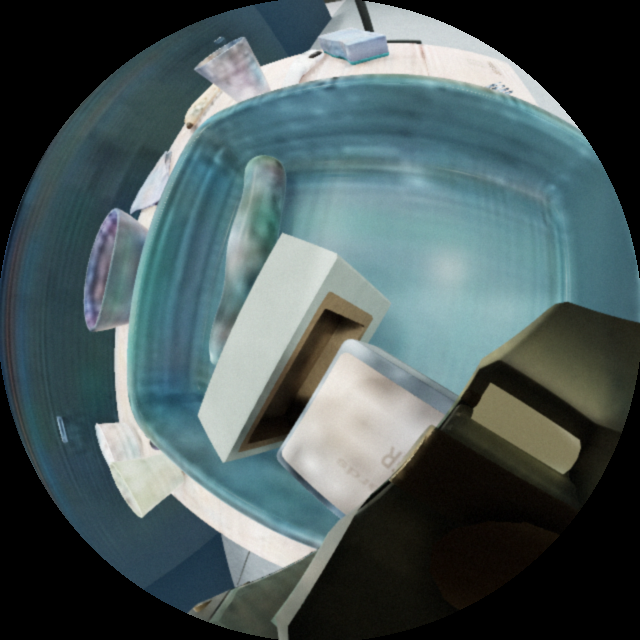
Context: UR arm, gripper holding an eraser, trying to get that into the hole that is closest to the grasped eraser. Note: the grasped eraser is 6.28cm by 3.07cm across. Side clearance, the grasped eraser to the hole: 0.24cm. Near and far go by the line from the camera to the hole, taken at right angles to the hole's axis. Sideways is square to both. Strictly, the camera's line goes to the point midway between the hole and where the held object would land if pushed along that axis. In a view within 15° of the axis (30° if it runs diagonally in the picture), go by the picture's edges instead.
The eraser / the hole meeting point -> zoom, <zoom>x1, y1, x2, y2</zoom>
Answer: <zoom>140, 220, 400, 480</zoom>
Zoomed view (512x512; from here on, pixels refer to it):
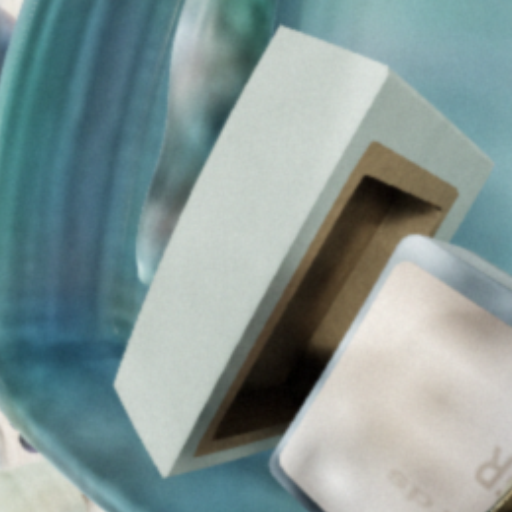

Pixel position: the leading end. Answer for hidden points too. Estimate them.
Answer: [363, 356]

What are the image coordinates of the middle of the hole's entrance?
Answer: [329, 327]

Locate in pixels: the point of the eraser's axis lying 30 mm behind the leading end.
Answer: [471, 439]

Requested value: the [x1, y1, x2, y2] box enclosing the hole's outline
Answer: [209, 173, 444, 441]

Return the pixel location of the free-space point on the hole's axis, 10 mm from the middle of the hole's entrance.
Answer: [360, 357]

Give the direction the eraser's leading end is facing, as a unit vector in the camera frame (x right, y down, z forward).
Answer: [-0.71, -0.44, 0.55]

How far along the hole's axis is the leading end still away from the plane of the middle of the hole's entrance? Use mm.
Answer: 7.8 mm

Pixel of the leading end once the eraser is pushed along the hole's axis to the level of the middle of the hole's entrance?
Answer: [341, 334]

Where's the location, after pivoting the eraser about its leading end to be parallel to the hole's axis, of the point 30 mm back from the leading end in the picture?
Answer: [464, 446]

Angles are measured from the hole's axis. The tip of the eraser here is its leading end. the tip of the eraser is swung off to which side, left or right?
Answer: left

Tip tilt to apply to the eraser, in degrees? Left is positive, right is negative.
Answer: -3.6°

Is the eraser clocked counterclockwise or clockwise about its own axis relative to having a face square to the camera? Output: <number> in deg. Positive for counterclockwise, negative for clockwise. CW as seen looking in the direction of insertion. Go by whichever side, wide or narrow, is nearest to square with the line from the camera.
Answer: 24.3

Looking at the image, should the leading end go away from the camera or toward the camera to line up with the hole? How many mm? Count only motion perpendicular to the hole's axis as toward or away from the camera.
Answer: toward, 6.9 mm

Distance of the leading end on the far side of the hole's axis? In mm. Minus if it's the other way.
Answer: 6.9

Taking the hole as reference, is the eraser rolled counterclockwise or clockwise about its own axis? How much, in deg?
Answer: clockwise, 1.3°
